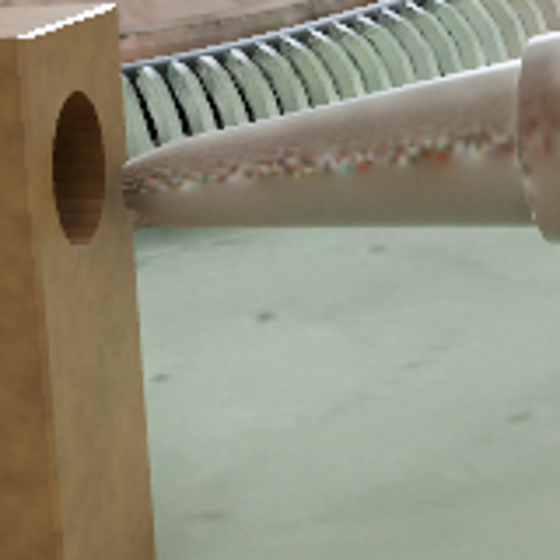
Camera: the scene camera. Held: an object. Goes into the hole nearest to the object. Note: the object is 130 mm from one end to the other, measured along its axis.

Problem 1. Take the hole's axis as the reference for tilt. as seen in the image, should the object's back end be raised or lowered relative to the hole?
it should be lowered.

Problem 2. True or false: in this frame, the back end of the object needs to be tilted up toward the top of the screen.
False

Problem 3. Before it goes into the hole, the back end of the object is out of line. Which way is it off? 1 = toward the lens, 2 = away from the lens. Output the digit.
1

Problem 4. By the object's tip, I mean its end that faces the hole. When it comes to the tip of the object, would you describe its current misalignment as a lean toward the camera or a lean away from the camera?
Away

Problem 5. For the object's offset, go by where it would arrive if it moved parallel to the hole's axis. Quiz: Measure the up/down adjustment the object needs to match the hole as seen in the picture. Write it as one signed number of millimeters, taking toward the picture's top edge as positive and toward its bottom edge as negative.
+1.7 mm

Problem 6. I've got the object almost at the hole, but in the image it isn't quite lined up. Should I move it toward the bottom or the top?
top

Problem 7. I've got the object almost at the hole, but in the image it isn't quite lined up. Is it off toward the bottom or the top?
bottom

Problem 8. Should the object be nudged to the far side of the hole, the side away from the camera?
No
